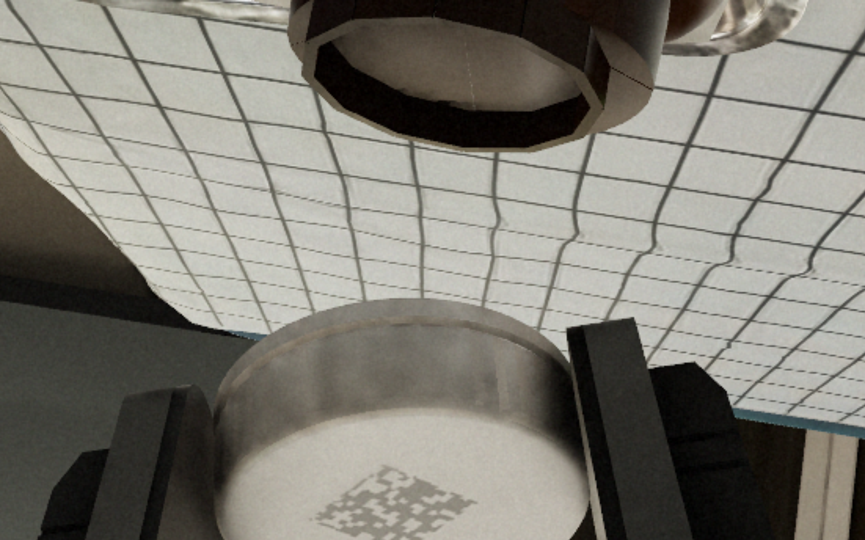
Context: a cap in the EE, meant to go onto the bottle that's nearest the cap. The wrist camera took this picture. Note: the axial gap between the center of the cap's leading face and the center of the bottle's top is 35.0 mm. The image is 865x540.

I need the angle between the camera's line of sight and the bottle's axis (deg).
66°
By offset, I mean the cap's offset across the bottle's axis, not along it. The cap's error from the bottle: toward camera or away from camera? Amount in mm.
Away from camera, 5 mm.
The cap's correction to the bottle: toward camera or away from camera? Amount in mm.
Toward camera, 5 mm.
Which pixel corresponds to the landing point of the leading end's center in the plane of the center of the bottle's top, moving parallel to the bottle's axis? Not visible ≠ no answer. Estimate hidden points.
(451, 112)
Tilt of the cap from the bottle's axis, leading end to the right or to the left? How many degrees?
Left, 11°
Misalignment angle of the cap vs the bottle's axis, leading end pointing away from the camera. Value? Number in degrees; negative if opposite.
27
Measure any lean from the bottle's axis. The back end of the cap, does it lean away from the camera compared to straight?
No
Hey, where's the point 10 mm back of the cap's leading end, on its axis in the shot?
(403, 495)
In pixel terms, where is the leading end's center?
(398, 415)
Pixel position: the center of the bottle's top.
(450, 91)
